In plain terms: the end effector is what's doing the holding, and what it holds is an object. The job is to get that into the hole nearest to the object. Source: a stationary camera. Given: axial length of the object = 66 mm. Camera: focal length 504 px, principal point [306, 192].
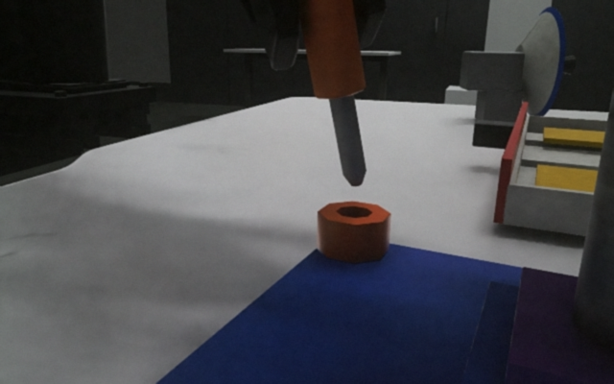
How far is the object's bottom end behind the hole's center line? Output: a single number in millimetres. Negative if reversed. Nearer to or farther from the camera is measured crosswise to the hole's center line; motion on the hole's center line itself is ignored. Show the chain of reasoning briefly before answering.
Leading end at [356, 184], hole at [354, 211]
Gap along the axis ≈ 7.5 mm
Pushed straight in, it lands at [355, 208]
Its miss has a component of 3.1 px away from the viewer
Scale that way ≈ 1.06 px/mm
Offset = 3.1 / 1.06 = 2.9 mm
Answer: 2.9
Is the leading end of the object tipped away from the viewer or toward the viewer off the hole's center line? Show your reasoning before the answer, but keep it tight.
If it were straight, the object would be seen about 74° from end-on
It's seen about 69° from end-on
Its back end leans 74 - 69 = 5° toward the viewer, so its leading end points away from the viewer
Answer: Away
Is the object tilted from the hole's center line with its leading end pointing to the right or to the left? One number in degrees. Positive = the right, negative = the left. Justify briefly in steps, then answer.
Leading end at [356, 184]
50 mm back along its center line: [325, 8]
If it were straight, that would be at [364, 4]
The difference has a component of 38.3 px to the left
At about 3.79 px/mm, that's 38.3 / 3.79 = 10.1 mm
Its back end leans asin(10.1 / 50) = 12° that way, so its leading end points to the right
Answer: 12
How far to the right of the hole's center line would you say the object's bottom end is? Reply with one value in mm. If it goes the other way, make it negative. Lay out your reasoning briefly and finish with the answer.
Leading end at [356, 184], hole at [354, 211]
Gap along the axis ≈ 7.5 mm
Pushed straight in, it lands at [355, 208]
Its miss has a component of 1.3 px to the right
Scale that way ≈ 3.38 px/mm
Offset = 1.3 / 3.38 = 0.4 mm
Answer: 0.4
